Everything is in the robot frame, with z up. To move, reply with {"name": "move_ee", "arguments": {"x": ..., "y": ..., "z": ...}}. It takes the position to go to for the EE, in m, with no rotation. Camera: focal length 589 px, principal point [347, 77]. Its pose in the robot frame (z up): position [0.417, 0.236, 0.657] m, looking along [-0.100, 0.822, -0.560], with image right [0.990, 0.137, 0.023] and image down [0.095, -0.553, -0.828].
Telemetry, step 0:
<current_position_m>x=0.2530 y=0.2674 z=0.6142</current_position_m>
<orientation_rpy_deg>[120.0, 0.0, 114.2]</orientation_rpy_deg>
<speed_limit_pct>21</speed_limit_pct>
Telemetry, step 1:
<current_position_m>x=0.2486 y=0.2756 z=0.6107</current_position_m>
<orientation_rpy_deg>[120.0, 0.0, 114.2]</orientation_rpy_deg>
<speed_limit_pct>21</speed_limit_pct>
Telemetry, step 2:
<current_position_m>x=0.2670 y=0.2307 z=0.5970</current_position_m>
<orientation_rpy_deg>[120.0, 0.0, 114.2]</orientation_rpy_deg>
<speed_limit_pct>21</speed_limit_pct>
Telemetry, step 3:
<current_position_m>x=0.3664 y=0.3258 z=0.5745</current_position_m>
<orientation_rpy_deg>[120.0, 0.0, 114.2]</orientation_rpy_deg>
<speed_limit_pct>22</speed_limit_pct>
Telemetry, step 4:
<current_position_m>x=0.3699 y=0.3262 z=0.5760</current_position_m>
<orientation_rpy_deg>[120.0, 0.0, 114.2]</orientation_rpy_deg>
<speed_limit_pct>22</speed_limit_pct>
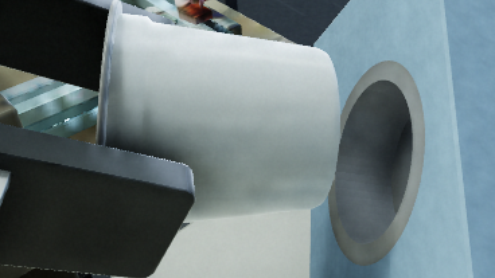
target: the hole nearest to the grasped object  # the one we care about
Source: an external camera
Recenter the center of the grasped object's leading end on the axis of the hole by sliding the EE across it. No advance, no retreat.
{"name": "move_ee", "arguments": {"x": 0.3679, "y": 0.3250, "z": 0.5700}}

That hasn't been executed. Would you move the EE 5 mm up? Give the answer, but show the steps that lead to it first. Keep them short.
Now at x=0.3699 y=0.3262 z=0.5760
Move by x=0.0000 y=0.0000 z=0.0050
x: 0.3699 + 0.0000 = 0.3699
y: 0.3262 + 0.0000 = 0.3262
z: 0.5760 + 0.0050 = 0.5810
=> {"name": "move_ee", "arguments": {"x": 0.3699, "y": 0.3262, "z": 0.5810}}

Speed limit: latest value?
22%
